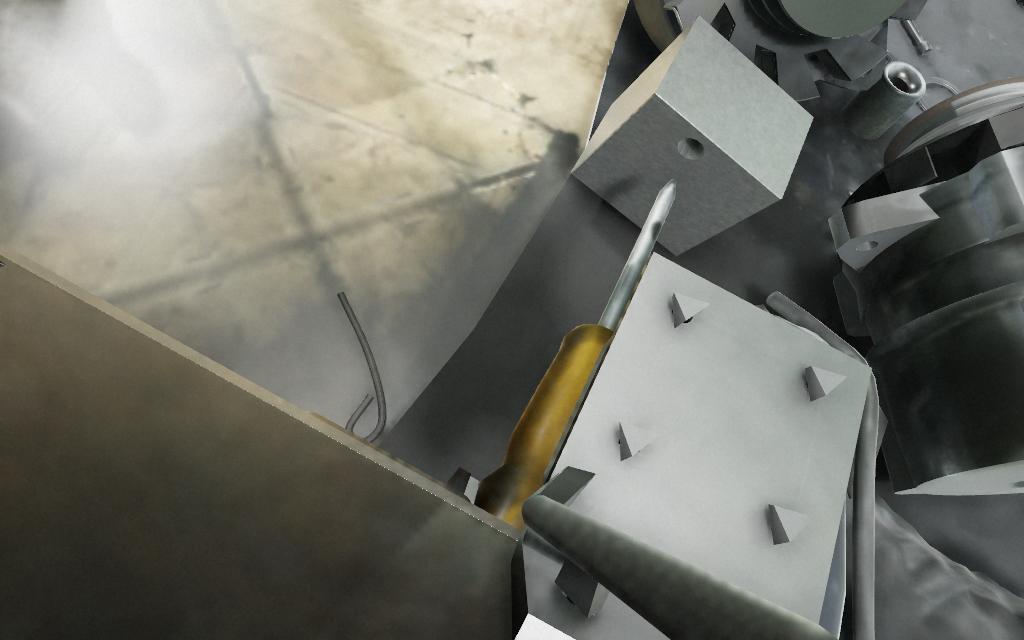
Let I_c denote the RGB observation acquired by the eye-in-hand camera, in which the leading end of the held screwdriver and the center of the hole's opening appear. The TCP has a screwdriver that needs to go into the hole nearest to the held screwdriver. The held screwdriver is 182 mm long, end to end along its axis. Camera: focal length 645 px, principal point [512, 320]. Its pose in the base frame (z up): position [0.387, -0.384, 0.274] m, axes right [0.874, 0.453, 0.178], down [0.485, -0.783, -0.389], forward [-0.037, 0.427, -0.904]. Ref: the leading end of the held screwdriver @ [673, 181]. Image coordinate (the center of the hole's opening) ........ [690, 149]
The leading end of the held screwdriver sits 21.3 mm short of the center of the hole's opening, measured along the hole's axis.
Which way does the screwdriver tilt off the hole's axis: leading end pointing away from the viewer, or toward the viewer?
away
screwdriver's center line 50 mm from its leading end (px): [634, 266]
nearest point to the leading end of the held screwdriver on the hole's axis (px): [672, 185]
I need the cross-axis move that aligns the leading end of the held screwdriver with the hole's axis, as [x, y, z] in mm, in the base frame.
[0.7, 0.0, -2.2]
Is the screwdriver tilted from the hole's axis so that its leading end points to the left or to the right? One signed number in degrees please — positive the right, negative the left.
-1
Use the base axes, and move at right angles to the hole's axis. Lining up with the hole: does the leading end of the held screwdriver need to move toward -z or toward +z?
-z
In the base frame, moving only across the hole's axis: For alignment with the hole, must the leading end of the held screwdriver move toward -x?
no
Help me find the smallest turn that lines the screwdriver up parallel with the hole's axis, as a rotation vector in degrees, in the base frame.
[9, 0, -1]
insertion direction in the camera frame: [0.45, -0.78, 0.43]
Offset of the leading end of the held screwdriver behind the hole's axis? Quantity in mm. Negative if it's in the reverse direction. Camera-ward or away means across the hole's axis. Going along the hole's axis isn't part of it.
-2.2
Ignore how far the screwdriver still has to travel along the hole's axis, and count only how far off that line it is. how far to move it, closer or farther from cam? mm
farther, 2.2 mm
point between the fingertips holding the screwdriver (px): [514, 524]
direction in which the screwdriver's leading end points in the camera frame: [0.41, -0.72, 0.56]
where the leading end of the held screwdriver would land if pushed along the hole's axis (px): [691, 144]
